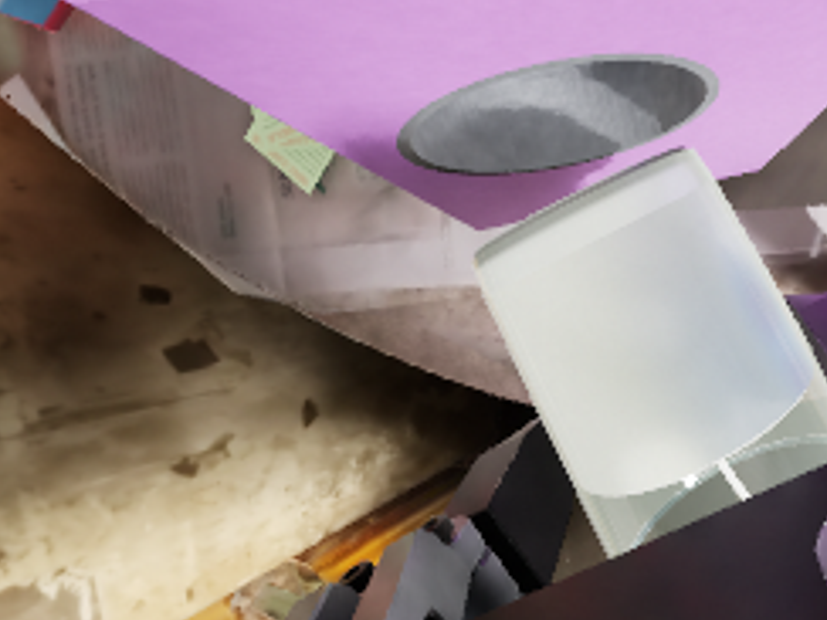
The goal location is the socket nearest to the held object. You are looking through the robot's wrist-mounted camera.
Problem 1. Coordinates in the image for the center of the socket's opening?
[566, 126]

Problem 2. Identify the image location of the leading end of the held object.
[581, 200]

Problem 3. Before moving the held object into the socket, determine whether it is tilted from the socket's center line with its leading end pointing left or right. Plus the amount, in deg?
Left, 14°

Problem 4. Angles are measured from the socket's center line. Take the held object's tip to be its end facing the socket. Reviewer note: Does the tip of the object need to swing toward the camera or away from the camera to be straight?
The tip needs to swing 7° away from the camera.

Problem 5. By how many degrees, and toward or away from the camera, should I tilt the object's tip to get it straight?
7 degrees, away from the camera.

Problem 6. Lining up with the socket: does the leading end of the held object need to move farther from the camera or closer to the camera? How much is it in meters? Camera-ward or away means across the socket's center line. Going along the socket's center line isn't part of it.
Hard to tell from this view: probably between 0.0110 m closer and 0.0010 m closer. A closer look or another angle would help.

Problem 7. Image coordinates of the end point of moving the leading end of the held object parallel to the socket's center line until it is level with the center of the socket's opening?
[564, 132]

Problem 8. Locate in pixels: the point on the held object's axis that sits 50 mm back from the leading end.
[684, 397]

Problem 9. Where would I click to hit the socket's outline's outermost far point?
[574, 162]

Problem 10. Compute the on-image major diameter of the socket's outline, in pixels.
301 px

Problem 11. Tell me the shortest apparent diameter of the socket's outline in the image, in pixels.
97 px

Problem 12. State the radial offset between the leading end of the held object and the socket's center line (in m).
0.0037 m
